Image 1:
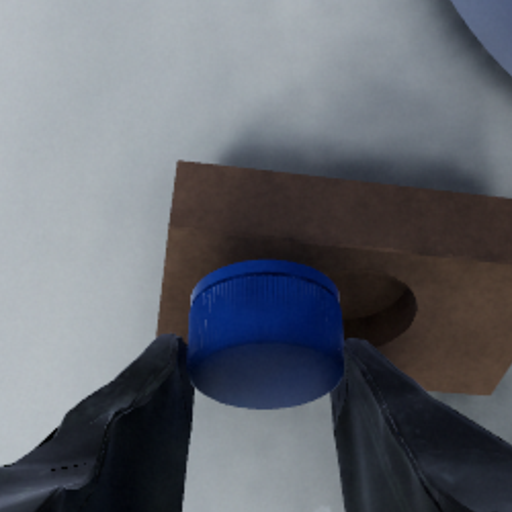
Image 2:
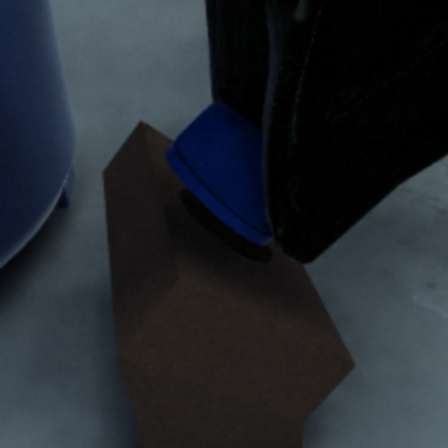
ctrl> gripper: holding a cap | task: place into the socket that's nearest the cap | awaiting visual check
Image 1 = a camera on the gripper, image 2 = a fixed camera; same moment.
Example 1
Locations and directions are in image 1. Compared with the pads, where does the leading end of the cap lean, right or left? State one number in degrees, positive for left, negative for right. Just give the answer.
0.2
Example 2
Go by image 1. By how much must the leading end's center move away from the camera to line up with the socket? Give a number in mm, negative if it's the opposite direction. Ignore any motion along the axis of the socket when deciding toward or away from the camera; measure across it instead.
22.2
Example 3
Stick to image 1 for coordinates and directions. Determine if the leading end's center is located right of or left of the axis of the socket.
left
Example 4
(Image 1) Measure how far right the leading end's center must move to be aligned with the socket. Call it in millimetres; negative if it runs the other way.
17.9
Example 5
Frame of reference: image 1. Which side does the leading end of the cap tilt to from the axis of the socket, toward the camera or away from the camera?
toward
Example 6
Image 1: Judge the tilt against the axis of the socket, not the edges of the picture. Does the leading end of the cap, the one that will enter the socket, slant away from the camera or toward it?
toward
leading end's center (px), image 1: (265, 302)
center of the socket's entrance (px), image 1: (351, 313)
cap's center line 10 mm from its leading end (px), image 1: (266, 349)
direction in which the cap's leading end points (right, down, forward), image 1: [-0.01, -0.70, 0.71]
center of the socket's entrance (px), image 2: (227, 224)
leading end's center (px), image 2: (218, 197)
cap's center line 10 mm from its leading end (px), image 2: (250, 165)
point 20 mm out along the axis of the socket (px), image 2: (273, 168)
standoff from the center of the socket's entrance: 12.3 mm
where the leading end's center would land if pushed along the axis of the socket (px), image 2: (185, 238)
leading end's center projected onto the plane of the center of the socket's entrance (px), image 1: (264, 254)
